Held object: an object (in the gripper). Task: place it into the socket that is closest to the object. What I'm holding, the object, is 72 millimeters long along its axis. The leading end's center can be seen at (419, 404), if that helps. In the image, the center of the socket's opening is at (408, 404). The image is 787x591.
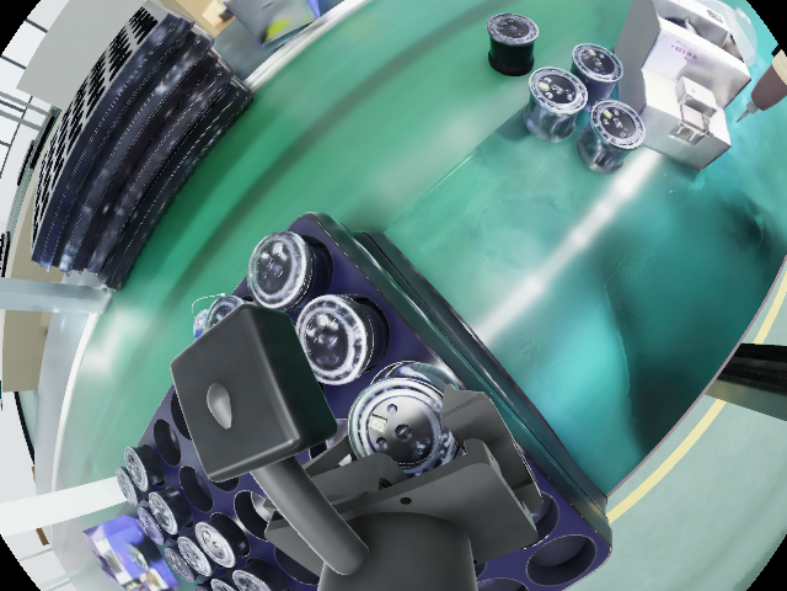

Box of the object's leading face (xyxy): [377, 362, 462, 443]
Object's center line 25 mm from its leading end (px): (414, 412)
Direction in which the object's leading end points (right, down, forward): [0.22, 0.09, 0.97]
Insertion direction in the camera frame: [0.25, 0.08, 0.96]
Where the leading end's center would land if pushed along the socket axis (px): (420, 402)
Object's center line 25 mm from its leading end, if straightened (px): (413, 413)
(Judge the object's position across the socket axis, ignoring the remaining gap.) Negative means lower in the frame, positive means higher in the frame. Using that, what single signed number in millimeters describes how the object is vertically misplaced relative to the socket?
+2 mm
